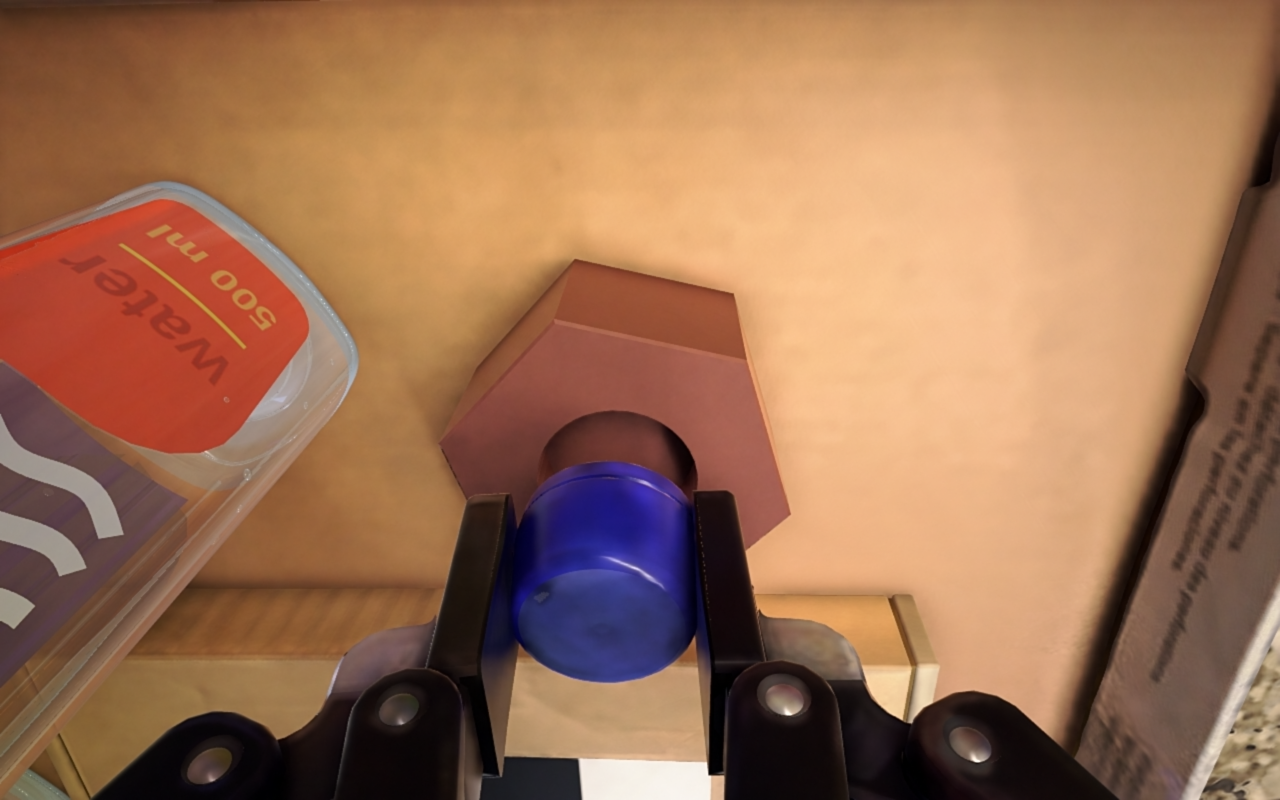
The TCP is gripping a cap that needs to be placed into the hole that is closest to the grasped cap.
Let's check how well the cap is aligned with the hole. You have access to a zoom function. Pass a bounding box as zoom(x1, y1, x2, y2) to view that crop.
zoom(430, 190, 860, 620)
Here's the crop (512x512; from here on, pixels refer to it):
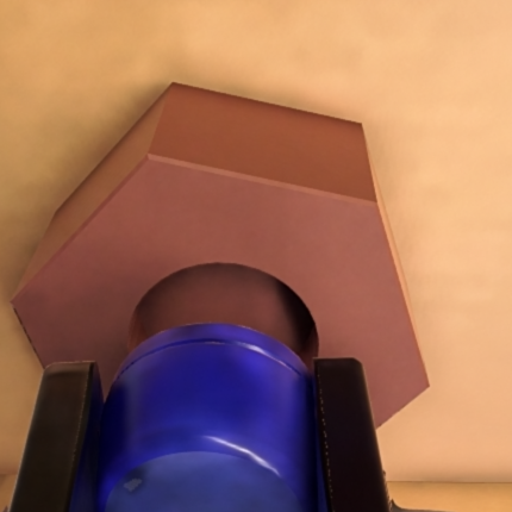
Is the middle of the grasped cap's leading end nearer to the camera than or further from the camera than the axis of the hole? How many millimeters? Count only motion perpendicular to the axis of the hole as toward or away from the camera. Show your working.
Leading end at (215, 400), hole at (222, 347)
Gap along the axis ≈ 22.7 mm
Pushed straight in, it lands at (225, 317)
Its miss has a component of 29.9 px nearer to the camera
Scale that way ≈ 5.15 px/mm
Offset = 29.9 / 5.15 = 5.8 mm
Final answer: 5.8 mm nearer
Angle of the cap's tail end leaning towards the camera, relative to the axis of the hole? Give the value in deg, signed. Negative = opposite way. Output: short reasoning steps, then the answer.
If it were straight, the cap would be seen about 37° from end-on
It's seen about 43° from end-on
Its tail end leans 43 - 37 = 6° further from the camera, so its leading end points nearer to the camera
Final answer: -6
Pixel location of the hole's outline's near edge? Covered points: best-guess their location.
(232, 263)
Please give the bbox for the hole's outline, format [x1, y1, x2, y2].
[127, 262, 319, 423]
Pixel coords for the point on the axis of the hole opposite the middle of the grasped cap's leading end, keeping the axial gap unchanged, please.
(213, 433)
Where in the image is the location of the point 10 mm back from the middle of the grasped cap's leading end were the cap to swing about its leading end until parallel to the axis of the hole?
(210, 446)
